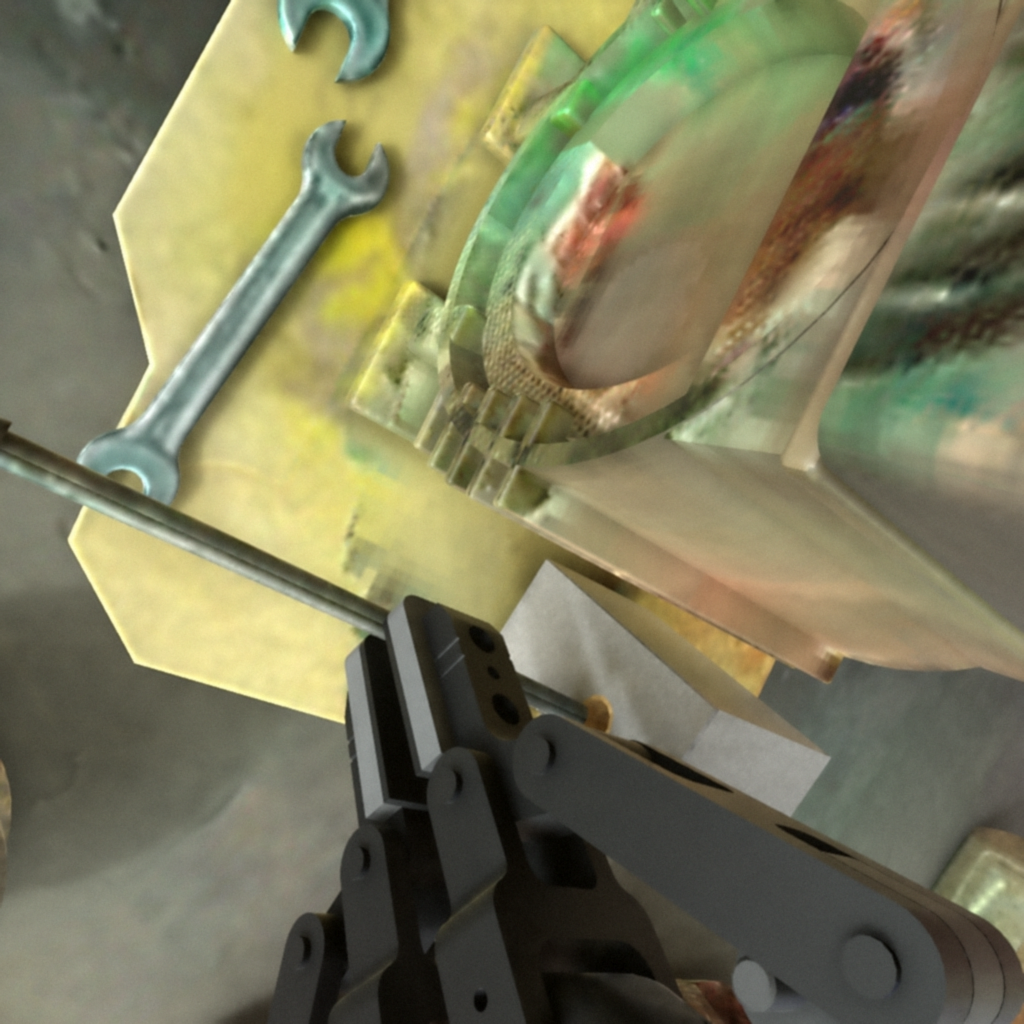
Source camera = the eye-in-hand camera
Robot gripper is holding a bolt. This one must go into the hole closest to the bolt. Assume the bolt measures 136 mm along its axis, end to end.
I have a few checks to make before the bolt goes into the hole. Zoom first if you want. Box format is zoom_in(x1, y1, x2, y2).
zoom_in(540, 660, 660, 780)
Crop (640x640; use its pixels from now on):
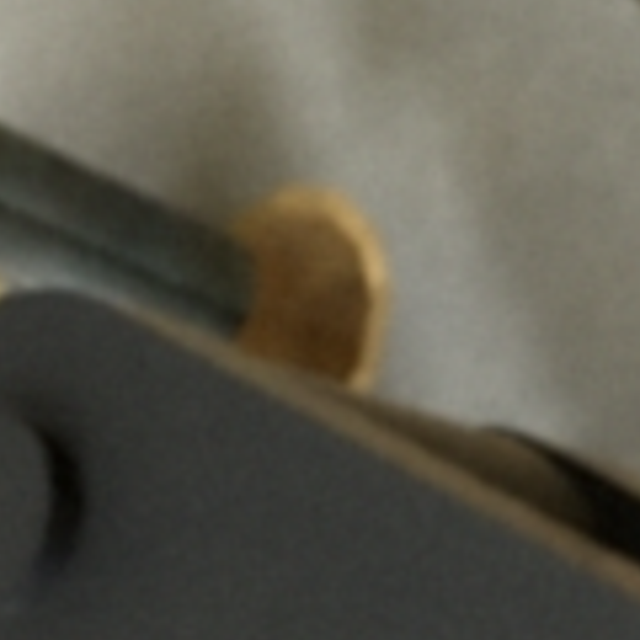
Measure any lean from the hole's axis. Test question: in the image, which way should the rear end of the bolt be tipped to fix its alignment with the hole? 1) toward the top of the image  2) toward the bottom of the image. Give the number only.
2
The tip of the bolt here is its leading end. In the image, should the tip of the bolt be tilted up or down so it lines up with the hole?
up
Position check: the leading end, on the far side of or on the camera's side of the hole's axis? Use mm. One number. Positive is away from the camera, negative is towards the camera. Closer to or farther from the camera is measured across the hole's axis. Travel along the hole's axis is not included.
5
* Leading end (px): (212, 294)
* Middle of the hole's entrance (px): (284, 324)
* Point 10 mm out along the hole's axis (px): (127, 268)
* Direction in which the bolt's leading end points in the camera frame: [0.72, 0.45, 0.53]
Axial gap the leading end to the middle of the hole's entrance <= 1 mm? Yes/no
Yes
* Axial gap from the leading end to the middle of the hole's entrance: 0 mm
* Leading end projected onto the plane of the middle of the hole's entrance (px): (215, 295)
